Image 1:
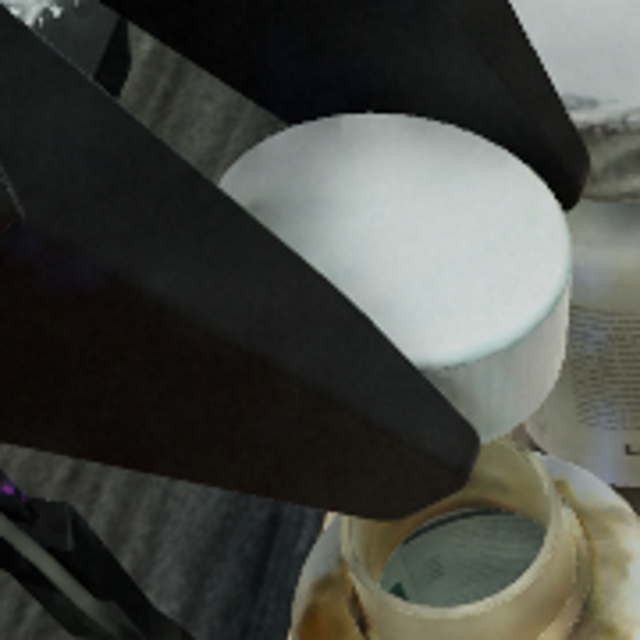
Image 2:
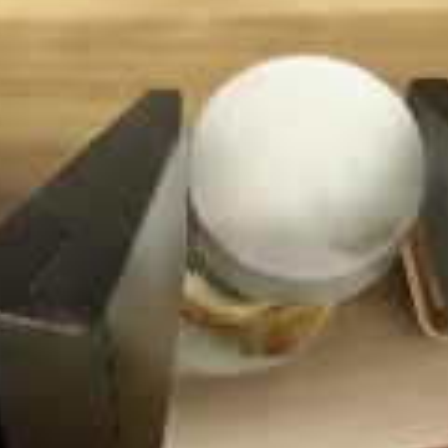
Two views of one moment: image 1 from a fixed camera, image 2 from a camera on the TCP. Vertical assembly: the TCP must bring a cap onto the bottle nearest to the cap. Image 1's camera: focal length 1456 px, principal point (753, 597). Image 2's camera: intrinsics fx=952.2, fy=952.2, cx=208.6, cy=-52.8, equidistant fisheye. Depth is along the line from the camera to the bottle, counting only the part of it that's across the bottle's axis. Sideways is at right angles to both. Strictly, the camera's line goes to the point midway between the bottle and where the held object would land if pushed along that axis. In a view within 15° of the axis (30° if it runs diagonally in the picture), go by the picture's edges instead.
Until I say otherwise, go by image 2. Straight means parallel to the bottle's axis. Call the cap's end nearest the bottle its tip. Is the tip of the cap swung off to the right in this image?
Yes.
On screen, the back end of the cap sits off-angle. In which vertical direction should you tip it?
Down
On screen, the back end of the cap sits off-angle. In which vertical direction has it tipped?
Up
